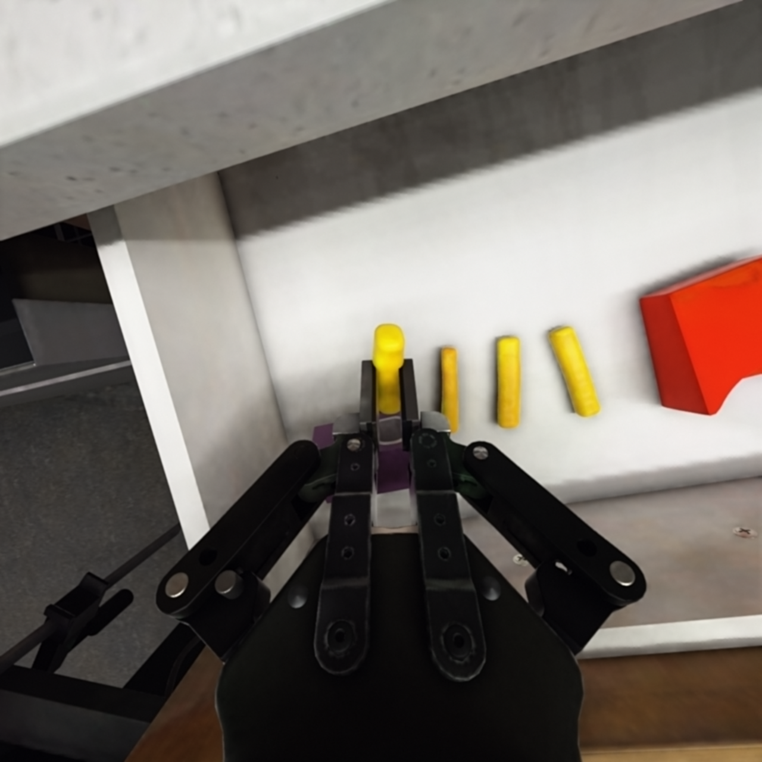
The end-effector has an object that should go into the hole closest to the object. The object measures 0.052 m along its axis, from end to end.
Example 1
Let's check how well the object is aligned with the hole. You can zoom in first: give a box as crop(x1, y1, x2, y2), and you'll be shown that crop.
crop(300, 300, 460, 460)
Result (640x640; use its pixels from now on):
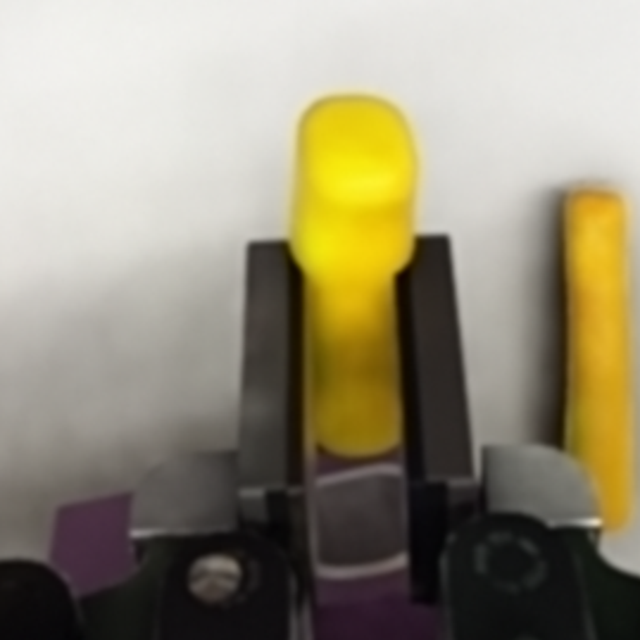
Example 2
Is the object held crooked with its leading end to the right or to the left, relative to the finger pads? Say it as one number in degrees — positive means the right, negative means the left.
-2
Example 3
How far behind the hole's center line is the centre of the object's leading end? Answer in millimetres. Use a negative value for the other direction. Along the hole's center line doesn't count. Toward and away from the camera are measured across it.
2.6
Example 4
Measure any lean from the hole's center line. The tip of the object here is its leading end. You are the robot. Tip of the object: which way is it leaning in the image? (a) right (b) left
b
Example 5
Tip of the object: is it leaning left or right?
Left.
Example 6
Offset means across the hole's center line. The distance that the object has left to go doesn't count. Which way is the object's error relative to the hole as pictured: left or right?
Right
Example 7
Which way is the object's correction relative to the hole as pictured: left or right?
Left
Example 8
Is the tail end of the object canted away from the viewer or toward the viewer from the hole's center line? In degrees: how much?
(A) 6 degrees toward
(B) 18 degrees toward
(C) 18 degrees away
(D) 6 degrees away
B
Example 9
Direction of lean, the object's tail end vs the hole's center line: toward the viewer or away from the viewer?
Toward
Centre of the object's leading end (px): (354, 419)
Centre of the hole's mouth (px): (359, 518)
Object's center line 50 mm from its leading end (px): (356, 144)
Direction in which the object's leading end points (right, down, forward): [0.01, 0.62, 0.79]
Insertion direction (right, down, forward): [0.22, 0.79, 0.57]
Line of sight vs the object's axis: 34 degrees
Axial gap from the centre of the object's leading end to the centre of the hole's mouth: 14.7 mm
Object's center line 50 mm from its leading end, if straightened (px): (260, 78)
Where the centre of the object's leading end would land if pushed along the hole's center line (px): (376, 499)
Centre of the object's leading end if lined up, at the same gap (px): (336, 437)
